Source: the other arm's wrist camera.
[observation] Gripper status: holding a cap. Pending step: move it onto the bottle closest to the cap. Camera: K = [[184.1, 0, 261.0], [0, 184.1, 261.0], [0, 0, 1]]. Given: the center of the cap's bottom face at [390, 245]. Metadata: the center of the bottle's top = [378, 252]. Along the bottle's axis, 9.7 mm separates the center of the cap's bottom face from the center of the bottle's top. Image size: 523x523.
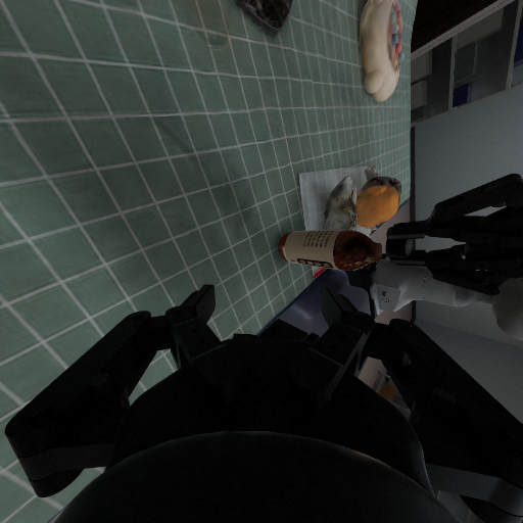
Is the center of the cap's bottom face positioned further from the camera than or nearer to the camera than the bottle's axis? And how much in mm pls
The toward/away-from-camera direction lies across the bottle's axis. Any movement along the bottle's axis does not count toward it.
Can't tell exactly from this view: probably between 3.0 mm further and 19.0 mm further. I'd look again from closer, or from another side.
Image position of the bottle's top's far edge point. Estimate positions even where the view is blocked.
[382, 252]
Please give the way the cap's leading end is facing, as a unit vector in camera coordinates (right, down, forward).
[-0.60, -0.12, 0.79]
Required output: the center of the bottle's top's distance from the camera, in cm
30.5 cm
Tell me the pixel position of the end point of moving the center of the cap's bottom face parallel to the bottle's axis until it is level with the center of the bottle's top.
[382, 244]
